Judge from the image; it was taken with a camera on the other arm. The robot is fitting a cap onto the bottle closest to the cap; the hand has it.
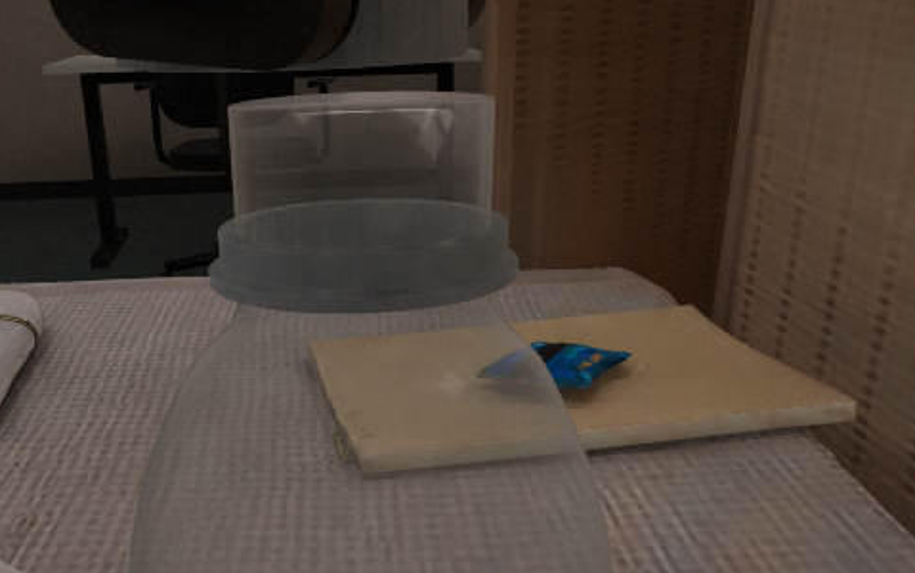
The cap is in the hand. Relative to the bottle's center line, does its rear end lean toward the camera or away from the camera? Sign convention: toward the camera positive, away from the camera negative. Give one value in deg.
0

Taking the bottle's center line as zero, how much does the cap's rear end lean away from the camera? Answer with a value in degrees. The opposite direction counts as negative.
0

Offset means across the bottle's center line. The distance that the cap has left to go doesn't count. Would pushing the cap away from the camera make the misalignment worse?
No

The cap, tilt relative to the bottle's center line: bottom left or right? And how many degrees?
0°
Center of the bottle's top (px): (361,100)
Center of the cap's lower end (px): (293,61)
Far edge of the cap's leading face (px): (298,53)
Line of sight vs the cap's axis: 87°
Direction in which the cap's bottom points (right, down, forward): [0.03, 0.91, 0.42]
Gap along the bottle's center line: 4.2 mm
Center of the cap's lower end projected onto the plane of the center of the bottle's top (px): (296,110)
